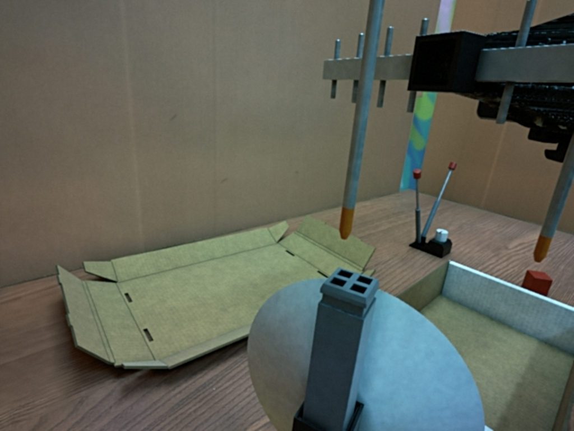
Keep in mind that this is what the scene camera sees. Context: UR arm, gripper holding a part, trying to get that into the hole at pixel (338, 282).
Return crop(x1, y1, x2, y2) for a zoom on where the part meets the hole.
crop(260, 170, 400, 310)
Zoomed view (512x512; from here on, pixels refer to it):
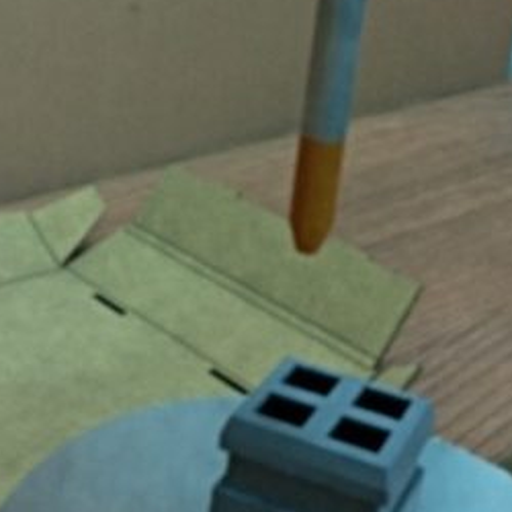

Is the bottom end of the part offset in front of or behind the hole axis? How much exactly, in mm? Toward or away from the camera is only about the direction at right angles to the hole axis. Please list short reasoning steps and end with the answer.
Bottom at (306, 252), hole at (285, 410)
Gap along the axis ≈ 17.0 mm
Pushed straight in, it lands at (287, 382)
Its miss has a component of 27.7 px away from the viewer
Scale that way ≈ 4.24 px/mm
Offset = 27.7 / 4.24 = 6.5 mm
So: 6.5 mm behind
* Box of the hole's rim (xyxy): [250, 391, 319, 430]
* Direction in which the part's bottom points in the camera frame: [-0.08, 0.95, 0.30]
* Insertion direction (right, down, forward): [-0.08, 0.94, 0.34]
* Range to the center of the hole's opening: 14.6 cm
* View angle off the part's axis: 70°
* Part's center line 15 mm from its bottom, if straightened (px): (324, 128)
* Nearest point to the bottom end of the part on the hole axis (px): (304, 275)
